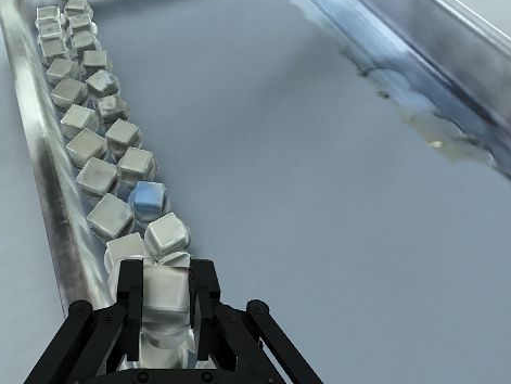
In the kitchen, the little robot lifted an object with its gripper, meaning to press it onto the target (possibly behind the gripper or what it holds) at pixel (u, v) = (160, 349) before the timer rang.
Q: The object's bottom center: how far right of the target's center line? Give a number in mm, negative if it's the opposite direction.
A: 3
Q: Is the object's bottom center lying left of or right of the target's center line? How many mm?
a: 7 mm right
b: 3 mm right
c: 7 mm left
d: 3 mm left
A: b
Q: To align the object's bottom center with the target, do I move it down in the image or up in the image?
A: Down
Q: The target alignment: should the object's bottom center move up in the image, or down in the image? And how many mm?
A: 2 mm down
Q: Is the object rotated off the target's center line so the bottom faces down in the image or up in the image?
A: Down
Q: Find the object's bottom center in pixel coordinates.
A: x=166, y=327
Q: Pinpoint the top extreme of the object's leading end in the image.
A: x=166, y=306
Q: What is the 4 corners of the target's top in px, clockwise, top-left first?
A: x=138, y=331, x=176, y=326, x=182, y=369, x=142, y=375
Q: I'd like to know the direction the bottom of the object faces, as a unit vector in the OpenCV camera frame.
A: [0.01, 0.83, 0.56]
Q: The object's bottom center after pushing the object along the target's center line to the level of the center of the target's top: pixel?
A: x=166, y=345
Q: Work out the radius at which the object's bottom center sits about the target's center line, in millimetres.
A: 3
